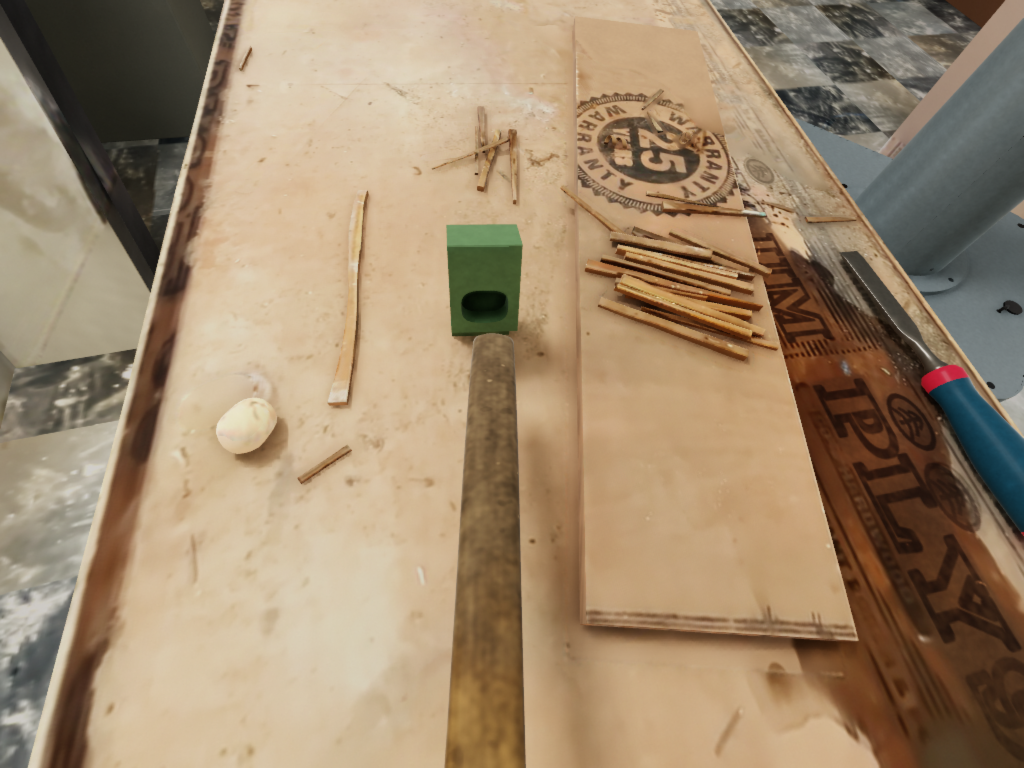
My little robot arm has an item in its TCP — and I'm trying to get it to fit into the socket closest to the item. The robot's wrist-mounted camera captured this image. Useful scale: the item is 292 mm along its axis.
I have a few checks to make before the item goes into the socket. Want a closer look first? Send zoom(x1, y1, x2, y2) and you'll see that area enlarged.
zoom(360, 220, 610, 470)
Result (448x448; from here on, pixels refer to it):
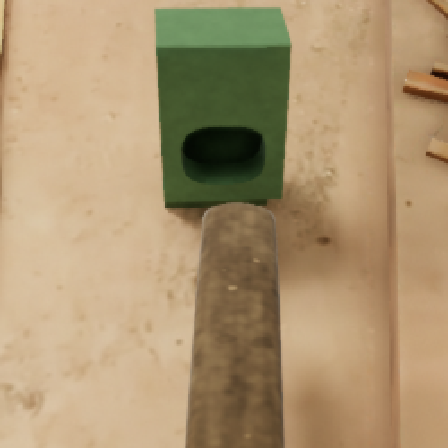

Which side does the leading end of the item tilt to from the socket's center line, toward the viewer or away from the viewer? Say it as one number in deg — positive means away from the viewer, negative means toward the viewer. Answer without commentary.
-1

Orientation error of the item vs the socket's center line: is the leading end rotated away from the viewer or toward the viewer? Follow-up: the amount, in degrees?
Toward, 1°

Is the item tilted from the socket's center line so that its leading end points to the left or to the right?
Right

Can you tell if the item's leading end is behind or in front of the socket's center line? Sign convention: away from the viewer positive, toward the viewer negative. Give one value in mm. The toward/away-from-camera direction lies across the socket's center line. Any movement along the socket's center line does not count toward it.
4

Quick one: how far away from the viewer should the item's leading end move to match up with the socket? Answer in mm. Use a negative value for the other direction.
-4

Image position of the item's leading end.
(239, 220)

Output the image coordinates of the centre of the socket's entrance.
(223, 156)

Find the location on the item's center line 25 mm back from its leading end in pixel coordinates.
(238, 270)

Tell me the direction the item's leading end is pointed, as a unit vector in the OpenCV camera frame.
[-0.02, -0.69, 0.72]

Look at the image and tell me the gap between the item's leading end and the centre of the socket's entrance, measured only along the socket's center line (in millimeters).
34 mm

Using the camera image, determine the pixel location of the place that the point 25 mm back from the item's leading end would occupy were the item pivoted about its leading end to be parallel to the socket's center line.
(245, 267)

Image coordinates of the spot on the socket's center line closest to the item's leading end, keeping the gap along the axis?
(231, 211)

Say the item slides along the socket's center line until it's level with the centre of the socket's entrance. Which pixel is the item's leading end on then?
(230, 164)
